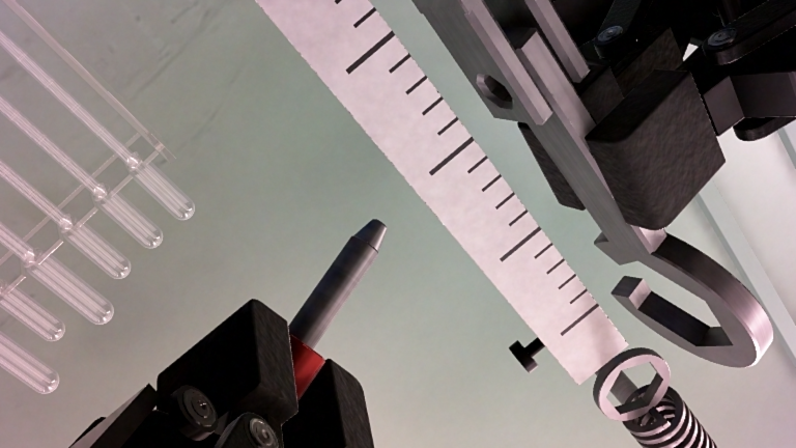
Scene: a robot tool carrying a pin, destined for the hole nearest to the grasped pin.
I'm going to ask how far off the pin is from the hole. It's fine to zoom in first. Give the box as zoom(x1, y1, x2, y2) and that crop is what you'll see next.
zoom(260, 0, 650, 390)
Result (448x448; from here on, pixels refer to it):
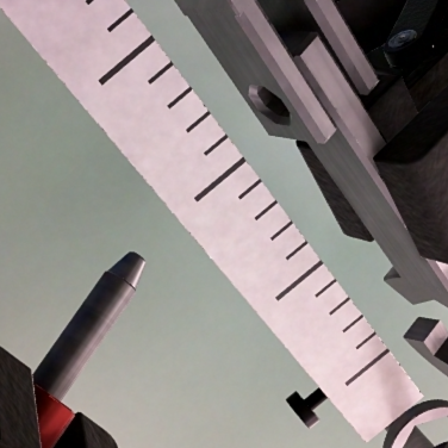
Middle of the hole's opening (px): (270, 105)
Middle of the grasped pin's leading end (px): (138, 256)
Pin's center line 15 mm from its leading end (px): (73, 348)

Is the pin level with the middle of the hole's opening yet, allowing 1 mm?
No
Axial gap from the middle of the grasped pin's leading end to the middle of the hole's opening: 24.8 mm
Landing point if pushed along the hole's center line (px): (254, 127)

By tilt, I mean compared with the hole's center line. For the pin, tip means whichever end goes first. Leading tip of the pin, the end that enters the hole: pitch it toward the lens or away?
Away

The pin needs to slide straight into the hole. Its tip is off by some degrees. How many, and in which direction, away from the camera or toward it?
2 degrees, toward the camera.

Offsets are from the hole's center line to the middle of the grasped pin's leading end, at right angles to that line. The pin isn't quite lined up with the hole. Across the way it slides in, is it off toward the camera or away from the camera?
away

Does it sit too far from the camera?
Yes.

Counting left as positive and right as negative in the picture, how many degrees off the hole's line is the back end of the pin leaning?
-7°

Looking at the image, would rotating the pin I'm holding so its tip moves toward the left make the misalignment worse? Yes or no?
Yes
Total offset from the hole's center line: 8.8 mm
